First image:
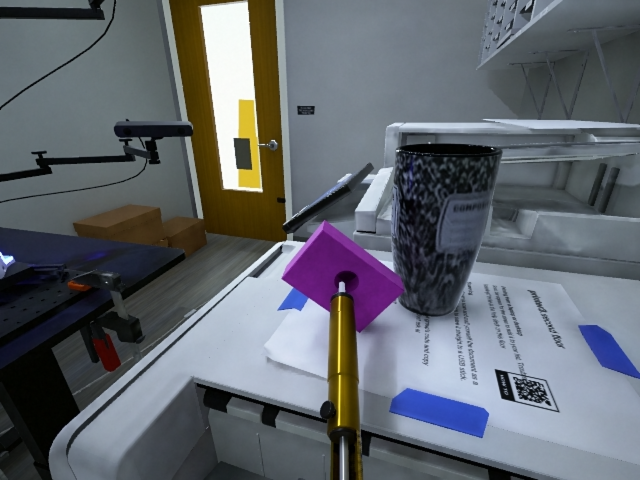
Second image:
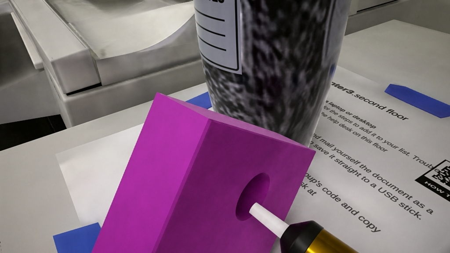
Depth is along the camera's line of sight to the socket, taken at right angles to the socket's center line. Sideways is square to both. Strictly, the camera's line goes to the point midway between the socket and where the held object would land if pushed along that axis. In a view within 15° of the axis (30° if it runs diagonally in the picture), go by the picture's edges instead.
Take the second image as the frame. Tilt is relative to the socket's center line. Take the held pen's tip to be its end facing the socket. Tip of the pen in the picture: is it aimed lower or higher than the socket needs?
higher

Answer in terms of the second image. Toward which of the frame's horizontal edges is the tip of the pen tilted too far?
Toward the top edge

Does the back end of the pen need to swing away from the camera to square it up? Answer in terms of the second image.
No

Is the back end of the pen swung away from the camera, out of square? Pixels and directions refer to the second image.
Yes

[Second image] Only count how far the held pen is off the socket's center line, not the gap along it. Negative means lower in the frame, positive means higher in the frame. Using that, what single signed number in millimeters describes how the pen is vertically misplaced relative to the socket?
-3.6 mm

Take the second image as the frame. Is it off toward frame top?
No

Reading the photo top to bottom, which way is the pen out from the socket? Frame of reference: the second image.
Toward the bottom

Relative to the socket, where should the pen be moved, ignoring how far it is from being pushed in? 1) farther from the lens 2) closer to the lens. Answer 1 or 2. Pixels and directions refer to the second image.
1

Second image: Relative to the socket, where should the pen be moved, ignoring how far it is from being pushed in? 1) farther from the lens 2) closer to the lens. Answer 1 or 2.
1
